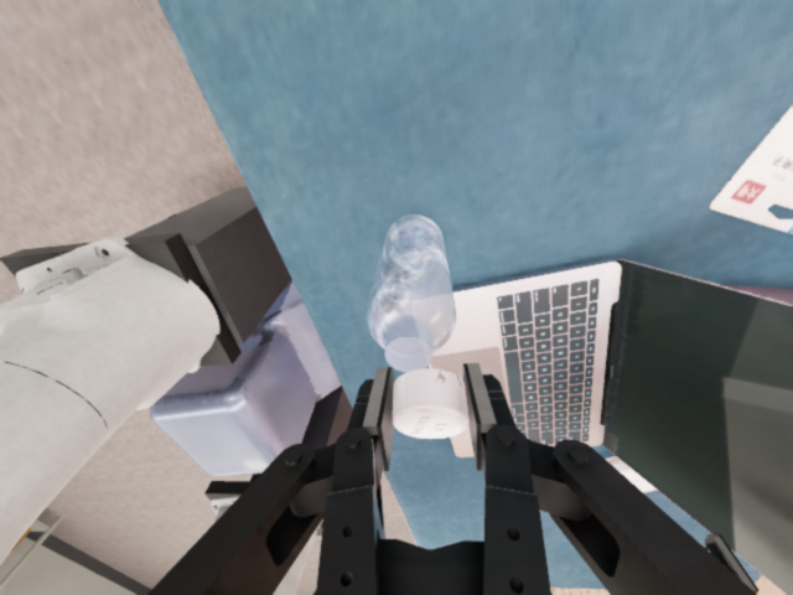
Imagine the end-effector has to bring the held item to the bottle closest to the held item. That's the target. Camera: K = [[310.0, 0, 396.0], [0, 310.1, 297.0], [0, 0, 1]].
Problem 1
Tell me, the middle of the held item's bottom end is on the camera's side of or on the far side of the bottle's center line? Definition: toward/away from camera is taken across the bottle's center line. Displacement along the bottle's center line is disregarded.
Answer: camera's side
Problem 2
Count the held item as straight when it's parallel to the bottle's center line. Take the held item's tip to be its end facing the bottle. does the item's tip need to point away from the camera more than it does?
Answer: yes
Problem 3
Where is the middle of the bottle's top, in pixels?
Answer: (408, 355)
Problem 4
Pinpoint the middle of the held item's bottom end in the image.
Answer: (428, 387)
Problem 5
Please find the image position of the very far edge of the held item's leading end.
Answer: (427, 403)
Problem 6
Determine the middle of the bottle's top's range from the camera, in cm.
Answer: 17.0 cm
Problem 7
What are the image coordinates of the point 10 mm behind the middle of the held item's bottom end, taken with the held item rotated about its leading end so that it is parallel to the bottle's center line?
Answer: (429, 405)
